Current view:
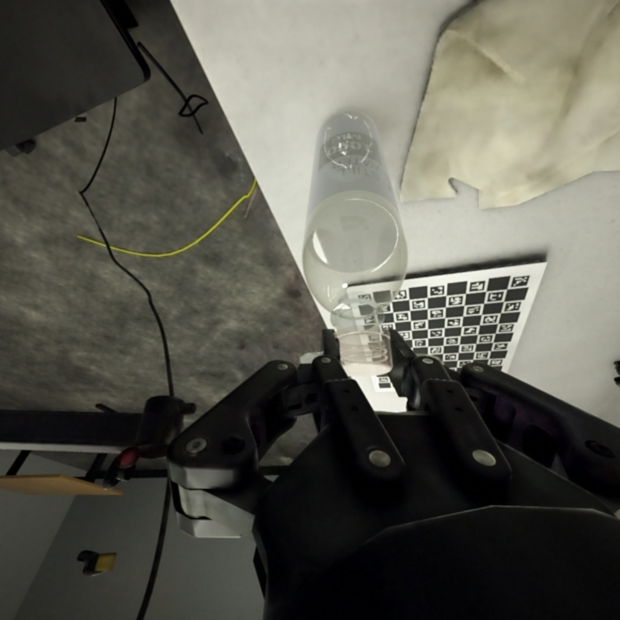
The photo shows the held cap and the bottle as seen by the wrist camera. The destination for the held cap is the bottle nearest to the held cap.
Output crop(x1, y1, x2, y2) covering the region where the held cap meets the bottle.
crop(290, 290, 410, 410)
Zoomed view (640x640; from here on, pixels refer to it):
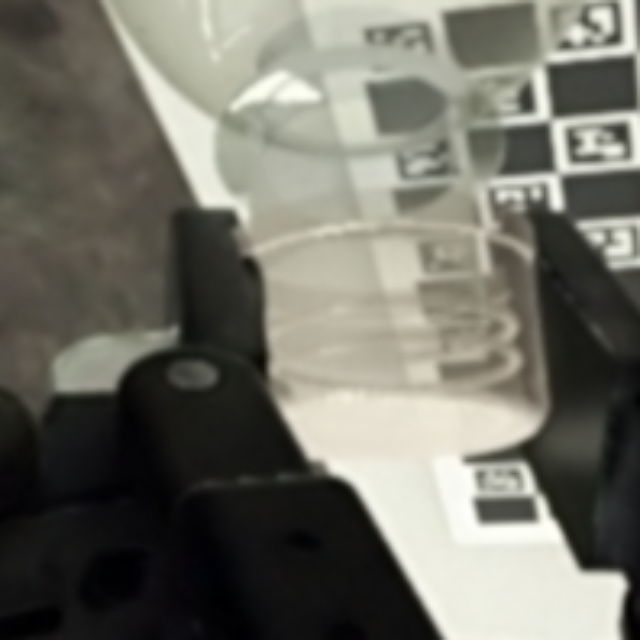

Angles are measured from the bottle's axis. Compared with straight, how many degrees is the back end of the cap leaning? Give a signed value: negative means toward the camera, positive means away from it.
+17°

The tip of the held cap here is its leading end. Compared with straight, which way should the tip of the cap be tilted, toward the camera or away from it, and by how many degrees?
Away from the camera, 17°

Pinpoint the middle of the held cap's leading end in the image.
(377, 243)

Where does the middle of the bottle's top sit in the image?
(358, 164)

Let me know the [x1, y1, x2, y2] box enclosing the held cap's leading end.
[226, 187, 533, 290]

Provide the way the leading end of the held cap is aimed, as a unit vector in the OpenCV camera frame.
[0.01, -0.91, 0.42]

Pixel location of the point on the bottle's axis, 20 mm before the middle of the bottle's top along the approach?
(366, 319)

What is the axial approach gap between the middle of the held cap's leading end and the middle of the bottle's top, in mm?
11 mm

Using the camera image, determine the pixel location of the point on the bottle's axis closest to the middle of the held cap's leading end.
(362, 247)

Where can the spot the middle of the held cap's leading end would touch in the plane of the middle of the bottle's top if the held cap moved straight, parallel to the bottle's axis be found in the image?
(372, 159)

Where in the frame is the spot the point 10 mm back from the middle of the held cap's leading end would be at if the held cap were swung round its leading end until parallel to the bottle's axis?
(382, 324)
